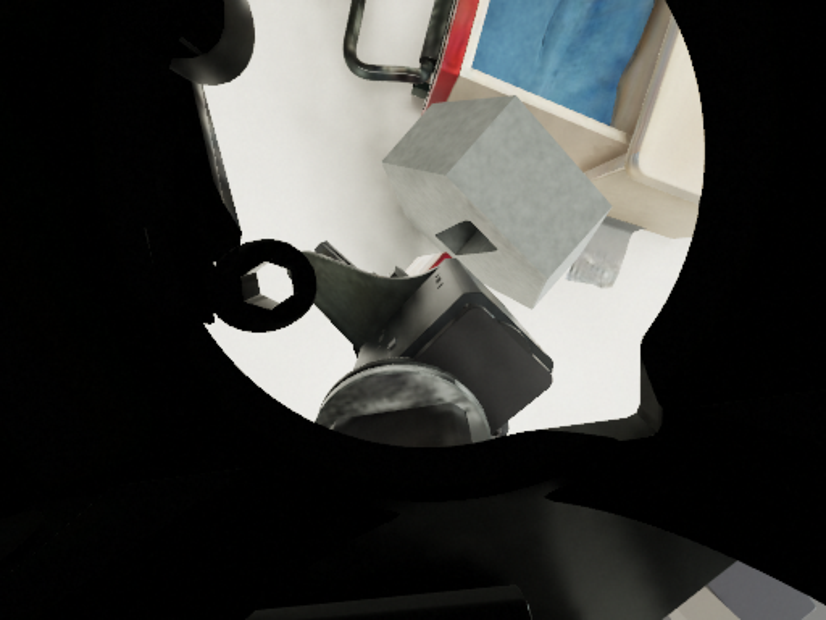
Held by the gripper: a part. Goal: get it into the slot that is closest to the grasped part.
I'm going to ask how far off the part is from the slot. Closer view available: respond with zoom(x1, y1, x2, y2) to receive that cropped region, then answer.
zoom(390, 190, 560, 360)
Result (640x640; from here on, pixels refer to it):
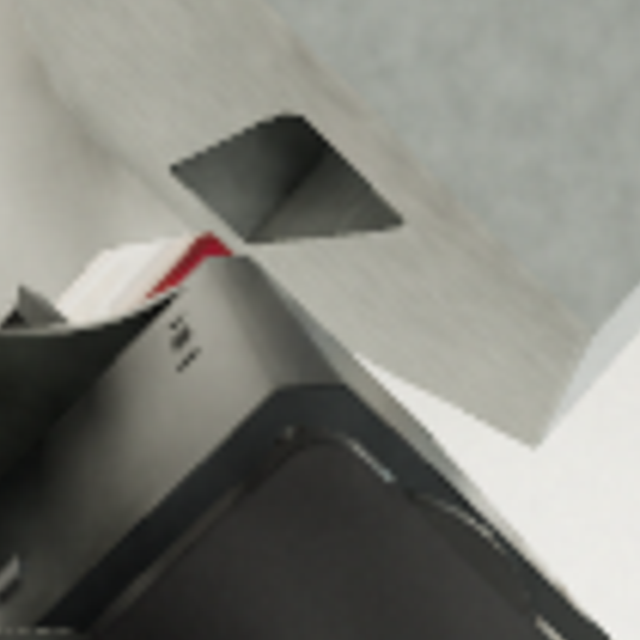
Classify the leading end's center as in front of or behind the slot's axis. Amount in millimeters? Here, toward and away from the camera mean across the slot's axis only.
Unclear from this view: somewhere between 14.0 mm in front and 3.0 mm behind. I'd look again from closer, or from another side.
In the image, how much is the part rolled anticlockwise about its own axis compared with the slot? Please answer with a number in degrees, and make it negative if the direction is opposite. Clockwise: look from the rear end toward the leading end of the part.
-1
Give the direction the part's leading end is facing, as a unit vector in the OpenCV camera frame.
[0.67, -0.75, 0.01]
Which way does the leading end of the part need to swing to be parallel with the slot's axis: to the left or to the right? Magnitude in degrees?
0°
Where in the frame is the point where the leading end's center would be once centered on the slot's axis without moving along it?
[187, 281]
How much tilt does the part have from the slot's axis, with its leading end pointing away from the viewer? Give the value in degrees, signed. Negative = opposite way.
1
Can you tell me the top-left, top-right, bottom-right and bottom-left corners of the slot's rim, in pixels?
[165, 168], [292, 106], [413, 227], [249, 248]
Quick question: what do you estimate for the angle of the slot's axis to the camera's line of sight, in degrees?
76°
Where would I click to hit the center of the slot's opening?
[266, 191]
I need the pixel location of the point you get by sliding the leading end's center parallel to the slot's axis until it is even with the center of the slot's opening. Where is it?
[267, 183]
